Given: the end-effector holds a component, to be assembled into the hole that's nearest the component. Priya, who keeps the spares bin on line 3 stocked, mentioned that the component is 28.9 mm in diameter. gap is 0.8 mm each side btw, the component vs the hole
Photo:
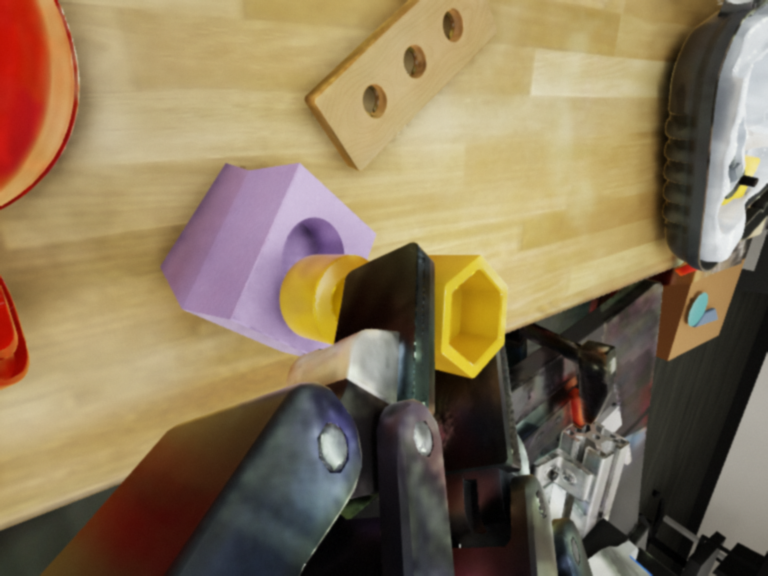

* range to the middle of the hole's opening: 15.6 cm
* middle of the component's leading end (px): [316, 296]
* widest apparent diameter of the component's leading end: 84 px
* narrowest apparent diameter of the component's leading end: 70 px
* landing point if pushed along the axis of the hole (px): [303, 295]
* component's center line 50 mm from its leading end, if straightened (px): [443, 313]
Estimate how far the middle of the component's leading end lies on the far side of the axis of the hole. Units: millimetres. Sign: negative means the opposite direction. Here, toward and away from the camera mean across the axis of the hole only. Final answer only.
-4.1
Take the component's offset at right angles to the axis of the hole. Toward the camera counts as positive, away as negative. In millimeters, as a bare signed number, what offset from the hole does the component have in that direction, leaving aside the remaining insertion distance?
4.1
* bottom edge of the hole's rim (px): [311, 302]
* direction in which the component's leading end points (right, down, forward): [-0.68, -0.06, 0.73]
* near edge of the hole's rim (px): [281, 255]
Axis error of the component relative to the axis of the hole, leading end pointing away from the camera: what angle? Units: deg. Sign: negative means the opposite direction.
9.3
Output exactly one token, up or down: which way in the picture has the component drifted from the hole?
down
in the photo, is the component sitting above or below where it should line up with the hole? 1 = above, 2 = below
2
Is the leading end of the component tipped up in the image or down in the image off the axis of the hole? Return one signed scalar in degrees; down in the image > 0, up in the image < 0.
0.5
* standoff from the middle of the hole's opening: 6.4 mm
